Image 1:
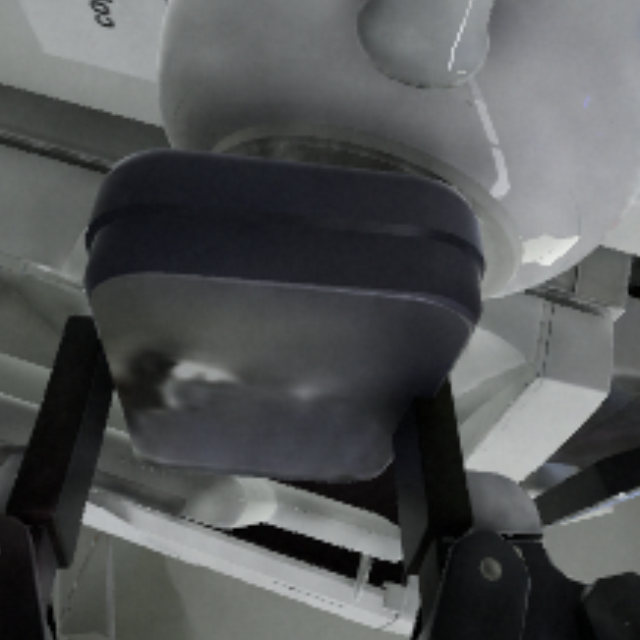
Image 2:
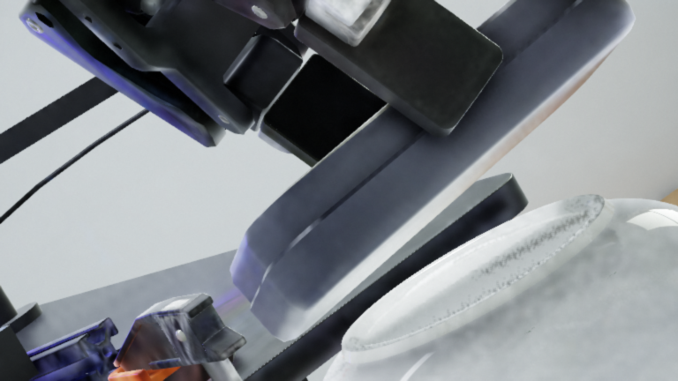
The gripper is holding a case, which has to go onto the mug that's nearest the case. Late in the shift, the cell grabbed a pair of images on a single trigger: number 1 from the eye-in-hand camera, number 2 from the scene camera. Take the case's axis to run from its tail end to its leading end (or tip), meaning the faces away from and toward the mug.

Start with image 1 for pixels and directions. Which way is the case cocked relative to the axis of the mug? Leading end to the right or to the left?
left
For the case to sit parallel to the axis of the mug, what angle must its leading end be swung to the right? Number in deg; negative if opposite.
+15
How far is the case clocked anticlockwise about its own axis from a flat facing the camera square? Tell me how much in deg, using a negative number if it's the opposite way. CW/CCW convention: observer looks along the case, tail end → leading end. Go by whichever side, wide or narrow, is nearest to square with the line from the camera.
-3
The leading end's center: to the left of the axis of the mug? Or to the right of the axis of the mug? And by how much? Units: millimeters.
10 mm left
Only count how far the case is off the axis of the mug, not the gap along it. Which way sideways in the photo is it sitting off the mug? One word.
left
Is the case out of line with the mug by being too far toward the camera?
No
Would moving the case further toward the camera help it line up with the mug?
Yes
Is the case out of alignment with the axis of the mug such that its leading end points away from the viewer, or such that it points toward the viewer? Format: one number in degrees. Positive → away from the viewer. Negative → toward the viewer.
+9
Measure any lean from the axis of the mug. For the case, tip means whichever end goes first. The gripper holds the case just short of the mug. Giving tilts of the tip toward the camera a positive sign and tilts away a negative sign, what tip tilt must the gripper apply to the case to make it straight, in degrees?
+9°
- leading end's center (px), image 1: [278, 308]
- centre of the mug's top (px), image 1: [353, 235]
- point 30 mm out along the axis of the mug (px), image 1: [309, 369]
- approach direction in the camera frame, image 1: [0.30, -0.82, 0.48]
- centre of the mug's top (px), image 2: [471, 271]
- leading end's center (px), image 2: [460, 186]
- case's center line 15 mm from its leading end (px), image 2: [413, 135]
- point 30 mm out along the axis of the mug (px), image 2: [404, 154]
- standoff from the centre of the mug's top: 19 mm
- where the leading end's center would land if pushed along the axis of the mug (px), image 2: [502, 261]
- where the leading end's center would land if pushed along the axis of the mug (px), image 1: [308, 228]
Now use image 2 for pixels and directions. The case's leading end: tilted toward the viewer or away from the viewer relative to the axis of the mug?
toward
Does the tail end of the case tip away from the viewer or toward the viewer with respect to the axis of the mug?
away
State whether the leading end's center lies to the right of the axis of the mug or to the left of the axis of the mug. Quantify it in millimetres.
7 mm right
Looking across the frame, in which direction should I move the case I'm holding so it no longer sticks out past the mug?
To the left.
